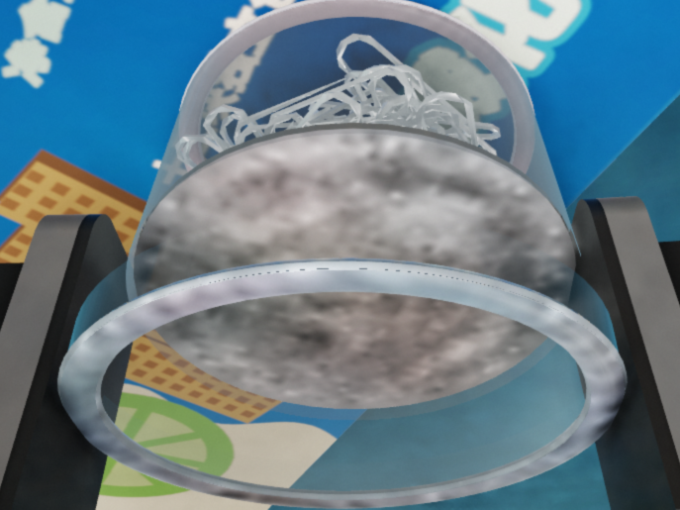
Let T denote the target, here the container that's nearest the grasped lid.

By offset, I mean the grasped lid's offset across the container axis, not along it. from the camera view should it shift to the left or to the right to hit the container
to the right
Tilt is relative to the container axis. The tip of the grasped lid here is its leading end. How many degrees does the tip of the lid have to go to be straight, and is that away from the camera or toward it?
7°, away from the camera
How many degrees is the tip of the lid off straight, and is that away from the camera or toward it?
7°, toward the camera
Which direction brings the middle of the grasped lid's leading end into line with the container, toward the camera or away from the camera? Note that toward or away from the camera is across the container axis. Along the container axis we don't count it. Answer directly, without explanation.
Away
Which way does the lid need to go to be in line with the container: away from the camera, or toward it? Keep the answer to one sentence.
It needs to go away from the camera.
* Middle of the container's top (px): [356, 293]
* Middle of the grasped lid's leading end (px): [347, 366]
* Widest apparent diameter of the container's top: 455 px
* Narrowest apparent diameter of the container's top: 287 px
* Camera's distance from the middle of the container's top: 10.9 cm
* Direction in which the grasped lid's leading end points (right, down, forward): [-0.02, -0.74, 0.67]
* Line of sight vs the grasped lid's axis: 64 deg
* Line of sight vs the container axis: 52 deg
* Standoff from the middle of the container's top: 13.5 mm
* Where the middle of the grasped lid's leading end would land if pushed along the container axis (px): [349, 273]
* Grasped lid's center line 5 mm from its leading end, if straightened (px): [346, 406]
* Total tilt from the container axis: 7 deg
